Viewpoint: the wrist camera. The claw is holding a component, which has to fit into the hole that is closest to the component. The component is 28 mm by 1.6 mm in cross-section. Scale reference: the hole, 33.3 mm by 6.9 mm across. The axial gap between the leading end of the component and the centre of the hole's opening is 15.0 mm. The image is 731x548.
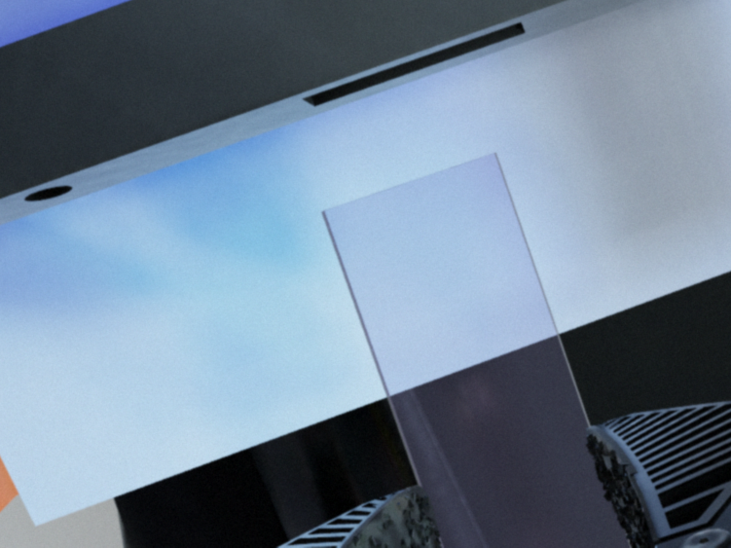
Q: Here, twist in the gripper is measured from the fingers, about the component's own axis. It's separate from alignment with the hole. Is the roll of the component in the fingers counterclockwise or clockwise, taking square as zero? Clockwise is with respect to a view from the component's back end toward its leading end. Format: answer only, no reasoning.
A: Counterclockwise
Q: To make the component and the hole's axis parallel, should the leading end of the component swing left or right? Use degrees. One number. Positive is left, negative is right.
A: -1.4
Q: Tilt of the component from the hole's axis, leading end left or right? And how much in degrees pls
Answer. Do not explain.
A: Left, 1.4 deg
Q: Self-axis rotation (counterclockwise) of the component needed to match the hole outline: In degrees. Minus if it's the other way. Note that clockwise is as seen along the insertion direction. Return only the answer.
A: -5.6
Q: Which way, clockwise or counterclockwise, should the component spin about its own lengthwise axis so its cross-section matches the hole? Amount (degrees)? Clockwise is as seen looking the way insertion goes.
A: Clockwise, 5.6 deg
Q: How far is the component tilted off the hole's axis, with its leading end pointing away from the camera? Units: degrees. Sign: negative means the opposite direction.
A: -10.7
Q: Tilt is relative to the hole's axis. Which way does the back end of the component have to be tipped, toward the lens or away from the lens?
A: Toward the lens
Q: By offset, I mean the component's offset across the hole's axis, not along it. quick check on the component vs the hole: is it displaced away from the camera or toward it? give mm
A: away from the camera, 7 mm
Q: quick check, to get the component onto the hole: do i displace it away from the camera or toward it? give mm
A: toward the camera, 7 mm
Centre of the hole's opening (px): (415, 65)
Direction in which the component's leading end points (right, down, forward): [-0.33, -0.94, -0.06]
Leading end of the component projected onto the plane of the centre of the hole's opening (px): (378, 88)
